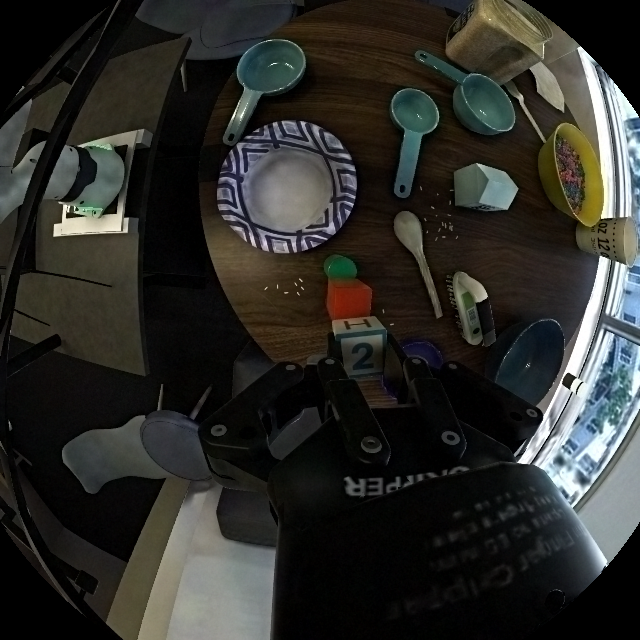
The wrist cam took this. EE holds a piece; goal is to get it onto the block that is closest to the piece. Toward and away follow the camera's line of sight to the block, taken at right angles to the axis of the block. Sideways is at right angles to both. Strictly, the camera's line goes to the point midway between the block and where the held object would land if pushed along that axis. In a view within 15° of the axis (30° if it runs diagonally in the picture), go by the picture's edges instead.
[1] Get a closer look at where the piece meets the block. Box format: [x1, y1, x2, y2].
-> [300, 280, 410, 390]
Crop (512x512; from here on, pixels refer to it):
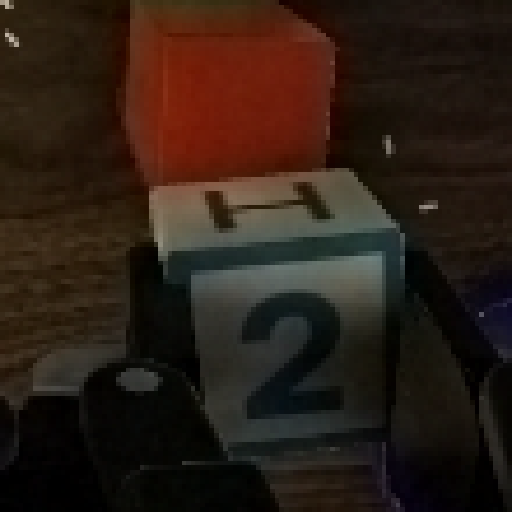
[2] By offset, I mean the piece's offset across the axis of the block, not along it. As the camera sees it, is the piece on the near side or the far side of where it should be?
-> the far side
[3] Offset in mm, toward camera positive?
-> -12.9 mm
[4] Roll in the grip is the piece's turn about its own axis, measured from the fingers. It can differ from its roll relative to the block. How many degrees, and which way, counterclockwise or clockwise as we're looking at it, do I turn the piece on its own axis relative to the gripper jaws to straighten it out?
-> 7.5 degrees clockwise
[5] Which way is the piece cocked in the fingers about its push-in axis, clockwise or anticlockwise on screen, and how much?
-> anticlockwise, 7.5°
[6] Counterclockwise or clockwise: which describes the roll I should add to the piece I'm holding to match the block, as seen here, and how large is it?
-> Clockwise, 8.2°.
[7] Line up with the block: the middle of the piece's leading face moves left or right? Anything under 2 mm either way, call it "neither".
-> right
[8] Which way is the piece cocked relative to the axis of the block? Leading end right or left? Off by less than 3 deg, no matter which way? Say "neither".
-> neither
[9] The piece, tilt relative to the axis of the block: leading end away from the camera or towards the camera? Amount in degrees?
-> away, 1.8 deg
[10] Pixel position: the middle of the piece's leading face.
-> [256, 272]
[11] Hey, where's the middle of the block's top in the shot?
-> [245, 123]
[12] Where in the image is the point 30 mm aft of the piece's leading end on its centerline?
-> [290, 352]
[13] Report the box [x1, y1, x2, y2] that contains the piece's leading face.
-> [148, 165, 357, 374]
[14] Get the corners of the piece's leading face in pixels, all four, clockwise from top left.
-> [148, 185], [351, 165], [357, 352], [164, 374]
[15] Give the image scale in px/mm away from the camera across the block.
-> 5.7
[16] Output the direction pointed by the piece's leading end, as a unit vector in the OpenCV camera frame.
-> [-0.02, -0.28, 0.96]
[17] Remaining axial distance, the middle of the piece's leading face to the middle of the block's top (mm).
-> Unclear at this size: about 22 to 43 mm. A closer look would settle it.
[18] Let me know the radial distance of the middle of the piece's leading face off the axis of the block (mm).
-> 16.7 mm
